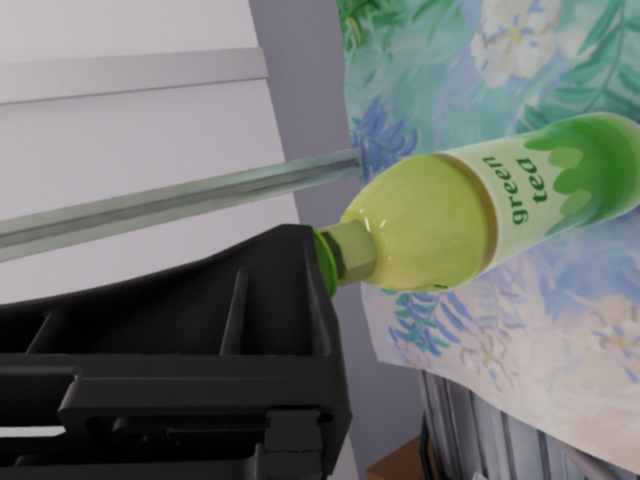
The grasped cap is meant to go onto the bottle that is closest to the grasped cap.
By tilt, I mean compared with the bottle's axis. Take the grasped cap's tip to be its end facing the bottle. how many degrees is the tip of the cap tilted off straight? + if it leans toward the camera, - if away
-5°
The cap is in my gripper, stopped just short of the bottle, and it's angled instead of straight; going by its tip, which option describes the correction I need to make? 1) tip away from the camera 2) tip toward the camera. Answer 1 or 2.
2
